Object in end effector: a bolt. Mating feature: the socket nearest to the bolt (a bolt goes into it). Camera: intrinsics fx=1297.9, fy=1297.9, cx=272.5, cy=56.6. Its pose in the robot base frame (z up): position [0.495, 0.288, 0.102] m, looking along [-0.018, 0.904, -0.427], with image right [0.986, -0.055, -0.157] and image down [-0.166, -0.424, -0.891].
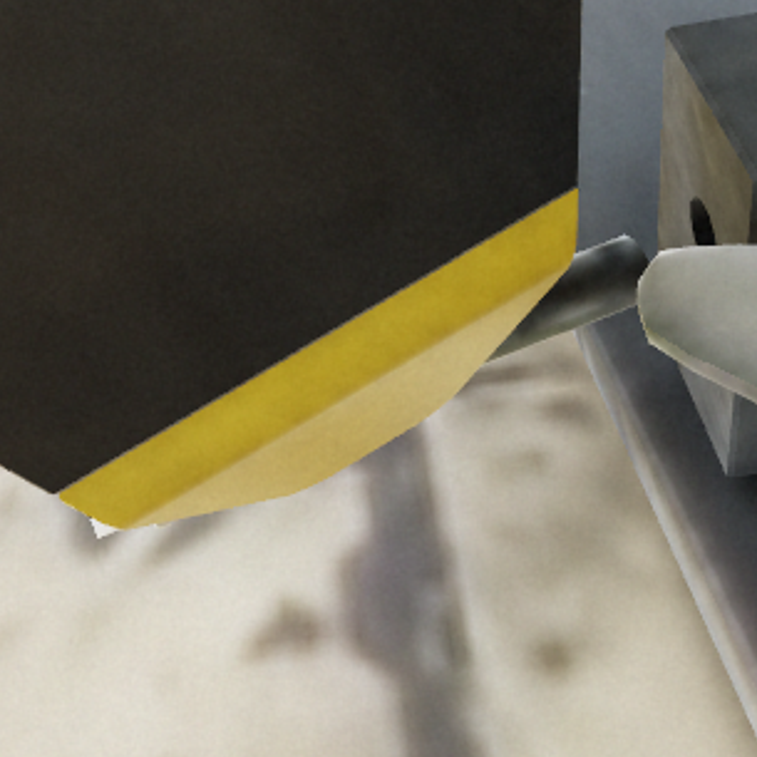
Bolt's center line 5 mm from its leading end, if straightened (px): (583, 275)
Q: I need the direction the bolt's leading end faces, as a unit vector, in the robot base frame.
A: [0.97, 0.24, 0.06]
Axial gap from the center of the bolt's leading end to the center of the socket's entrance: 6.0 mm
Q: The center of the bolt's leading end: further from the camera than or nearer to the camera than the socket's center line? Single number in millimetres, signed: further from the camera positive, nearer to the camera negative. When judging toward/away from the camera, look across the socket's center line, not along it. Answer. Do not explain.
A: +1.7
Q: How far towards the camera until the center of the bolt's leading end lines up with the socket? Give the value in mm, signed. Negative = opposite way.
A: +1.7
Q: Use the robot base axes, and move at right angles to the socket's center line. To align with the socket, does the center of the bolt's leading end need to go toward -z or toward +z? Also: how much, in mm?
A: +z, 2.6 mm
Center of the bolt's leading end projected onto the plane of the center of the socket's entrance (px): (703, 256)
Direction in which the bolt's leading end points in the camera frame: [0.93, -0.32, 0.17]
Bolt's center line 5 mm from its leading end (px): (589, 286)
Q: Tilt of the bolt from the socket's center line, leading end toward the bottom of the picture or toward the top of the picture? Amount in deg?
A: Up, 11 degrees
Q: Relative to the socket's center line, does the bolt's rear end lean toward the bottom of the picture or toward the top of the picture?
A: Down
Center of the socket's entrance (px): (703, 233)
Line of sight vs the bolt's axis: 69 degrees
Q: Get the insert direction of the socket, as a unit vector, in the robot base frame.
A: [1.00, 0.00, 0.00]
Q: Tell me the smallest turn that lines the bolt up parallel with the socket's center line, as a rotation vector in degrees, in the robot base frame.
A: [0, 4, -14]
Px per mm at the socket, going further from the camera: 3.1
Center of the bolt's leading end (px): (638, 266)
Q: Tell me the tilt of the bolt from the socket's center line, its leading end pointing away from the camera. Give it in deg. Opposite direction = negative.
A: +9
